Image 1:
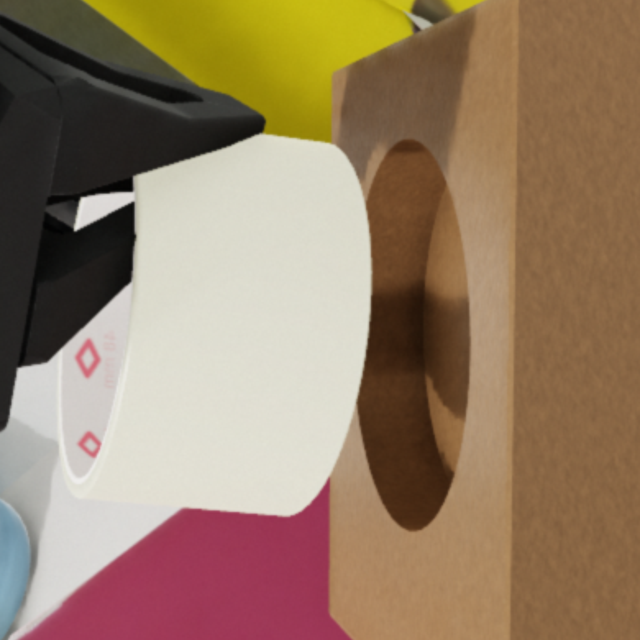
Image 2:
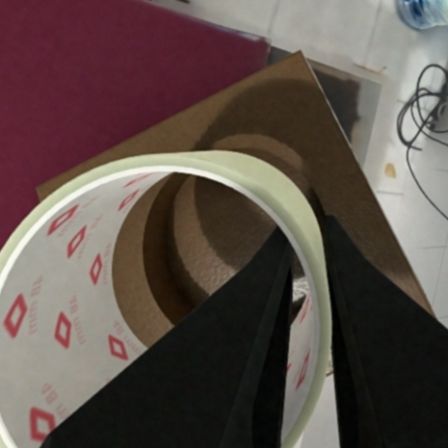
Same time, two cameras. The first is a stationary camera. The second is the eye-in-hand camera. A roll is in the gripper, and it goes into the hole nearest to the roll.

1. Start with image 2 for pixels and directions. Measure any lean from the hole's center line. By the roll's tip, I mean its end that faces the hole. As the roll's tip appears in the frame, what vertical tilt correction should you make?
Tip tilted down

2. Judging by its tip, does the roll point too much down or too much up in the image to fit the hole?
up

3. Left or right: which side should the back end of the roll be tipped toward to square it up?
Left

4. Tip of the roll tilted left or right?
Left

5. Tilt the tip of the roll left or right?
Right

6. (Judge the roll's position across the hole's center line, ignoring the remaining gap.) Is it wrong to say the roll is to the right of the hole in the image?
No

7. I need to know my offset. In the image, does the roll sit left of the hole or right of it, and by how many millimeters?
Right of it, 2.0 mm
